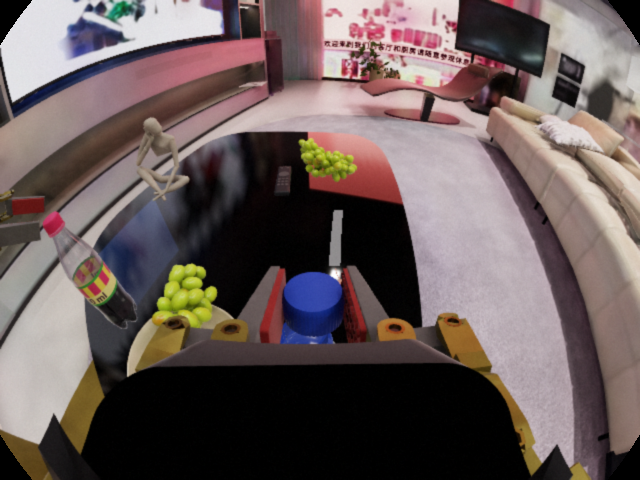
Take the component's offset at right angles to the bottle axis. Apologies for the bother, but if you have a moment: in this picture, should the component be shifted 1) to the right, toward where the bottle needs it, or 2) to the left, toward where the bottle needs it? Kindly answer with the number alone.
2

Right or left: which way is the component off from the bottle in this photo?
It's off to the right.

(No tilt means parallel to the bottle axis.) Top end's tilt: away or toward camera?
away

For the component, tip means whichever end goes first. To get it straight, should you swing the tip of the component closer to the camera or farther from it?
farther

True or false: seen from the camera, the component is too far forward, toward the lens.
False

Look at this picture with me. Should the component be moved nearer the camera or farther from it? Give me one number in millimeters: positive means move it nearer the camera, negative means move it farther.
+4.6 mm
